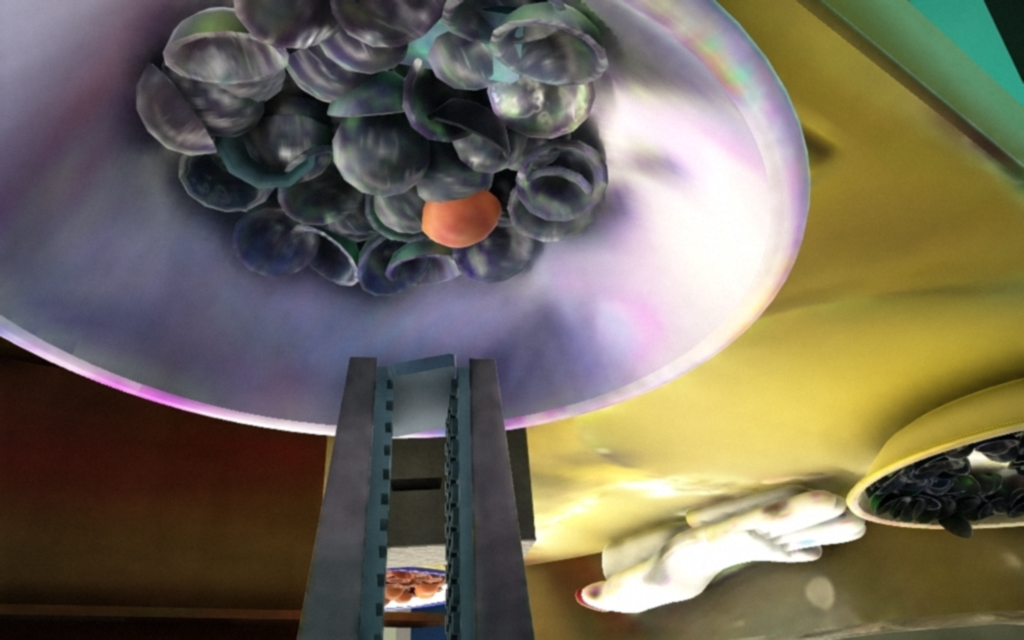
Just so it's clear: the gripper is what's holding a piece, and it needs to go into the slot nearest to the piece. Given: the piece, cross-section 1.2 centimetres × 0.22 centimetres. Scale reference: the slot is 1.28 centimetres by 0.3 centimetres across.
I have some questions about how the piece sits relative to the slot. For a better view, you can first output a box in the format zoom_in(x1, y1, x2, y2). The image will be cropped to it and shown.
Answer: zoom_in(320, 300, 520, 500)
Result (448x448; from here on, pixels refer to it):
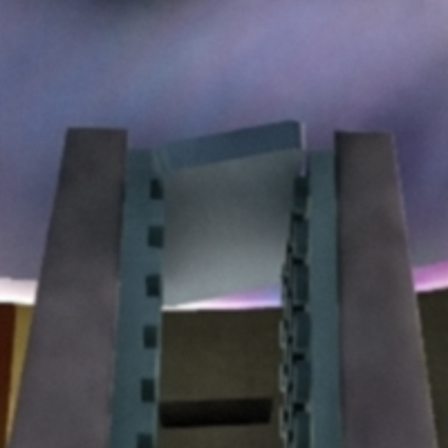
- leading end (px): [218, 287]
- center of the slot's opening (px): [215, 412]
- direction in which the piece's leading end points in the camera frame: [-0.14, 0.45, 0.88]
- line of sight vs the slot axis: 15.5°
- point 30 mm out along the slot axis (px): [217, 326]
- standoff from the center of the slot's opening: 3.2 cm
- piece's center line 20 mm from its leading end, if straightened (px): [220, 207]
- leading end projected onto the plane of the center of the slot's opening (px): [216, 384]
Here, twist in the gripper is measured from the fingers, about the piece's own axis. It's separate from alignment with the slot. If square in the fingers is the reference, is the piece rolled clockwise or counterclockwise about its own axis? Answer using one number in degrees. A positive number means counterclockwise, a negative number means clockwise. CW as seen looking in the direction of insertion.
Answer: 13.4
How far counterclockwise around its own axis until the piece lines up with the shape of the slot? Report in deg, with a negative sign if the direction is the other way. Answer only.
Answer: -10.8
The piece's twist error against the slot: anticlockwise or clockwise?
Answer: The twist error is anticlockwise.
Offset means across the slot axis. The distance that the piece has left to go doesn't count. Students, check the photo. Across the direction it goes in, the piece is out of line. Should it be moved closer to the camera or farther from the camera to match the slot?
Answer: Closer
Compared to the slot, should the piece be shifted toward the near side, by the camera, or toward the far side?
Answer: Toward the near side, 3 mm.
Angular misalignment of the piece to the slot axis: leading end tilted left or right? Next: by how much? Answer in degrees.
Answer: 1.4° left
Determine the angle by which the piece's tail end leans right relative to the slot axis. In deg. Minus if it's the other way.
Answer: 1.4
